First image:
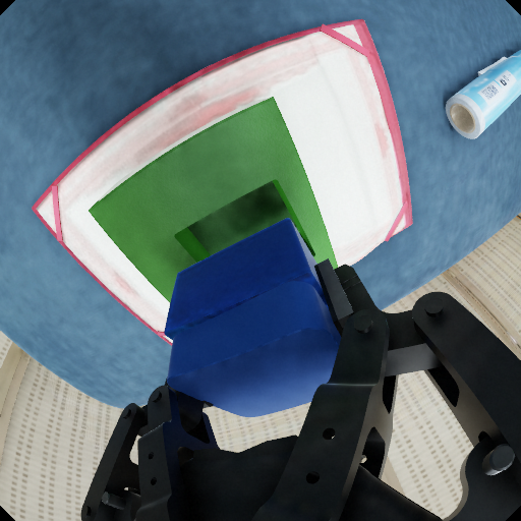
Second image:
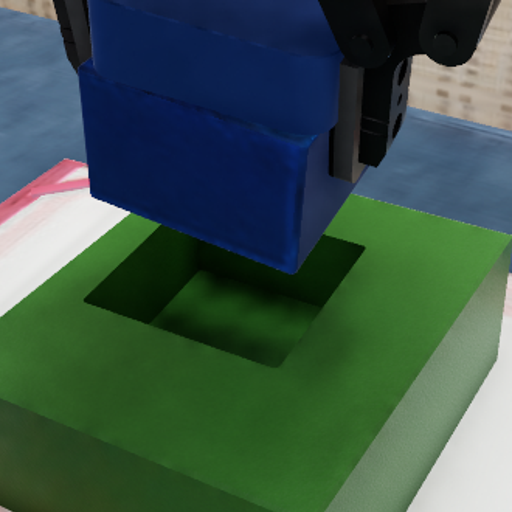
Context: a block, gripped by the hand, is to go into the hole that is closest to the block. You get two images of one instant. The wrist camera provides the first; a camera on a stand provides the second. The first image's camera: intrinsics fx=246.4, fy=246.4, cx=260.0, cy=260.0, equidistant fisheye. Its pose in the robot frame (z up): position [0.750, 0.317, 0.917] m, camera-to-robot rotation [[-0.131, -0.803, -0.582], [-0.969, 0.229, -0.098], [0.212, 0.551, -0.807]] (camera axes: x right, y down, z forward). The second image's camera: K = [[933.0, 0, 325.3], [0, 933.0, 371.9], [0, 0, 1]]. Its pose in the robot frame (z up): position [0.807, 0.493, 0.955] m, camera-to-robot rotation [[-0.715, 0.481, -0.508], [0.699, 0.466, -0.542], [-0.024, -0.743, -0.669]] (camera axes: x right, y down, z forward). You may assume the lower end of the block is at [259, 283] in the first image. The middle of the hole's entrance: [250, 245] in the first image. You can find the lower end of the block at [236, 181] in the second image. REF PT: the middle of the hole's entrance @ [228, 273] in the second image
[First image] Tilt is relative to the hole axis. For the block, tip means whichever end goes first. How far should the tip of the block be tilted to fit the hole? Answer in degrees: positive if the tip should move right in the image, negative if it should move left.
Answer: -8°
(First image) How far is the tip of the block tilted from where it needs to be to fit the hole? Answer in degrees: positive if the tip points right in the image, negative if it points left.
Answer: +8°
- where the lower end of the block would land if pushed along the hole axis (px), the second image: [244, 267]
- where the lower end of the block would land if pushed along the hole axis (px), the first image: [249, 253]
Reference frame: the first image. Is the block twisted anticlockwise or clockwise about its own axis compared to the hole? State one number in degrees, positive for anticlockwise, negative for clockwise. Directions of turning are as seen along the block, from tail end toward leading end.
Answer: 3
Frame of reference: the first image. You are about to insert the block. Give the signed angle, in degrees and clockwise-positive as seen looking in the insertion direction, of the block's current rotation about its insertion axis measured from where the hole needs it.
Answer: -3°
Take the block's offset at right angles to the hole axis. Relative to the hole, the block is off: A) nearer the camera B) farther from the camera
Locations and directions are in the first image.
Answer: B
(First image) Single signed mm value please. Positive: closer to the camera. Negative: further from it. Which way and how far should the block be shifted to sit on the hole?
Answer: 5.1
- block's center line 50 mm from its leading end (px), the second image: [241, 8]
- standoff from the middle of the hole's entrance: 29.5 mm
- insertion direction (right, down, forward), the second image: [0.02, 0.74, 0.67]
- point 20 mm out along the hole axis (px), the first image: [257, 264]
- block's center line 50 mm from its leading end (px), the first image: [271, 369]
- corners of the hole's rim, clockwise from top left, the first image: [173, 235], [282, 175], [315, 255], [226, 301]
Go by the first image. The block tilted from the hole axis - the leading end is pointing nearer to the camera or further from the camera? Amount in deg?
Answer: nearer, 1°
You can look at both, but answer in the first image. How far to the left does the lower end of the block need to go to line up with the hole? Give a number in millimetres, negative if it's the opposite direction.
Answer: -1.9
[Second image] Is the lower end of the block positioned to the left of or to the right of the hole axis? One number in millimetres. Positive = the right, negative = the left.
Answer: 5.0
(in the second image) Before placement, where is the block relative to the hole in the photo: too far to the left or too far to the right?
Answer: It's too far to the right.
